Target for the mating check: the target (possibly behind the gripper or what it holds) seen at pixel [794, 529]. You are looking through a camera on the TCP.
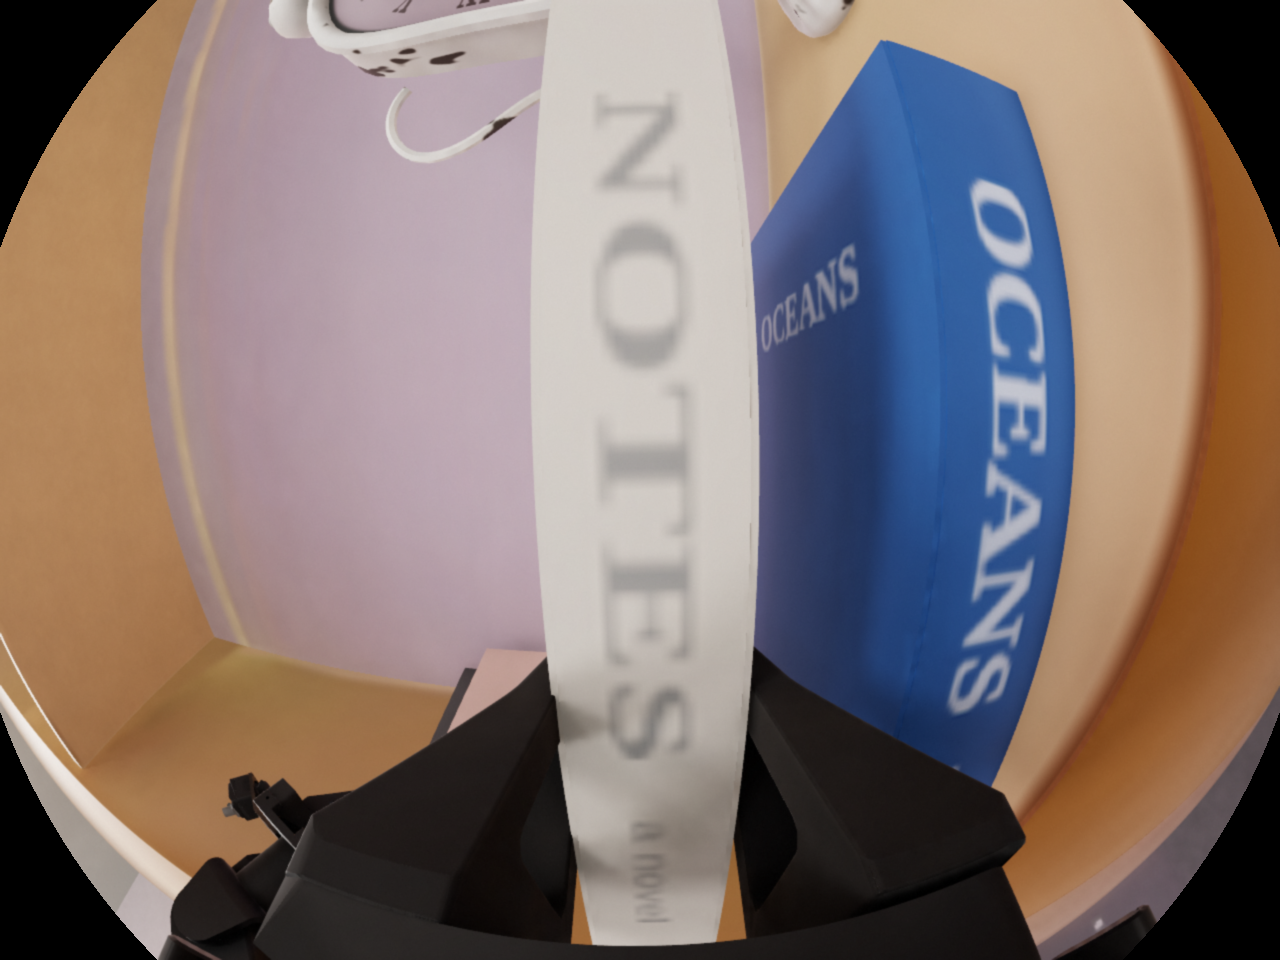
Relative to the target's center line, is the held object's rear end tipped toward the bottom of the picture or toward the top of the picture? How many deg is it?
1° down

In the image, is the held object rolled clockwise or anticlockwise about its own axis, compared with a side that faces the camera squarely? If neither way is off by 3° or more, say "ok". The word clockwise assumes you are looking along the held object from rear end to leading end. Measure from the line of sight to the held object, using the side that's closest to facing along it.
Clockwise

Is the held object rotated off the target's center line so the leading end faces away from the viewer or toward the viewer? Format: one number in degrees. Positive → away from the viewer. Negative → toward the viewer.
-1

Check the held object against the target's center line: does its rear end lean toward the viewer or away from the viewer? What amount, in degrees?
1° away

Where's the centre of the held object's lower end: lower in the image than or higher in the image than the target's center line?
Higher

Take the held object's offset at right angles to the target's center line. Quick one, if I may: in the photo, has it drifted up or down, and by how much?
Up, 3.0 mm

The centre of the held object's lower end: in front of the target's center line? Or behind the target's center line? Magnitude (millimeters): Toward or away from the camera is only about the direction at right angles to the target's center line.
6.7 mm in front

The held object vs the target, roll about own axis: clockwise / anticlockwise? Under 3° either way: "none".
none

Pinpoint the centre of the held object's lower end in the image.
[696, 521]

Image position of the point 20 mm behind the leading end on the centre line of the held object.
[633, 523]

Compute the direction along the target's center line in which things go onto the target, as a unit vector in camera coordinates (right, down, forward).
[1.00, 0.00, 0.00]

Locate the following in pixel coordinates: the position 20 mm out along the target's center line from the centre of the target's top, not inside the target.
[738, 530]

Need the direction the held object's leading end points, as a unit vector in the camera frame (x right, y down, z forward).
[1.00, -0.02, -0.01]

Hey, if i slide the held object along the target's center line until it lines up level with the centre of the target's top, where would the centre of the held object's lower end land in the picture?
[801, 520]

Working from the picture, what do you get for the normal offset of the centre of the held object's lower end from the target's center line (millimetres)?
7.4
